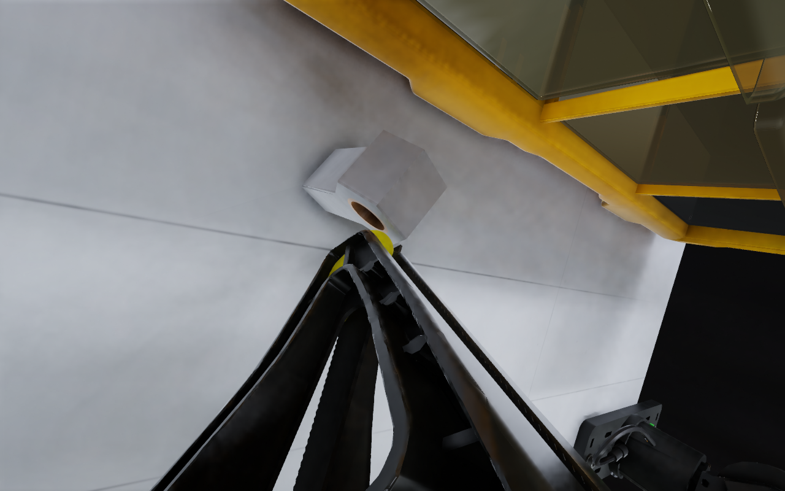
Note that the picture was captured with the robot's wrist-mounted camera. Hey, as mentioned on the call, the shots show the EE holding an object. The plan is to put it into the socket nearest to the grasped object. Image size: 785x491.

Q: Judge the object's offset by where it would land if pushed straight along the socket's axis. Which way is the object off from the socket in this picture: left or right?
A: right
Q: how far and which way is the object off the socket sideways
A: 7.1 mm right
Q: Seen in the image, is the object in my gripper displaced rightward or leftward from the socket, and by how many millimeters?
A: Rightward, 7.1 mm
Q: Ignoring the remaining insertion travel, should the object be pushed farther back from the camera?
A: Yes.
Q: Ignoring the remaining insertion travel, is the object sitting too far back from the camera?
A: No.
